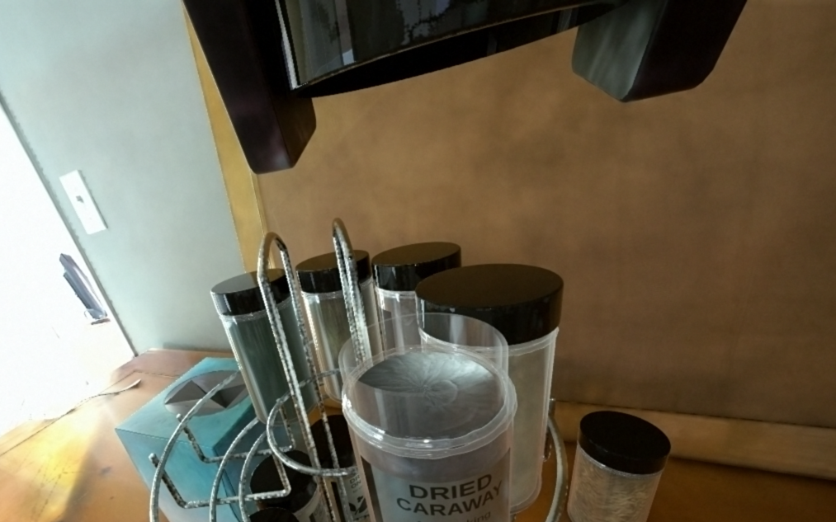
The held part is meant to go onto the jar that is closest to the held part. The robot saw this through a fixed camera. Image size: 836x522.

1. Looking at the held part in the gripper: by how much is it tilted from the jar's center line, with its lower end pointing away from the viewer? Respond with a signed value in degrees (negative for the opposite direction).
8
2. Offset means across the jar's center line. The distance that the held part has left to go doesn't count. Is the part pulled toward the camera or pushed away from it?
pulled
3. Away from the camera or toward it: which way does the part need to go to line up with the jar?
away
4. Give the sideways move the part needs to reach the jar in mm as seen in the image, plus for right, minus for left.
-7 mm
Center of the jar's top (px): [416, 345]
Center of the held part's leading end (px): [431, 62]
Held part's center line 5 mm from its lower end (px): [430, 17]
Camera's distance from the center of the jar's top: 8.2 cm
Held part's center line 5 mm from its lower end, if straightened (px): [429, 19]
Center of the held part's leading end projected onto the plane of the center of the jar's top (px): [448, 364]
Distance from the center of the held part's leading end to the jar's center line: 12 mm
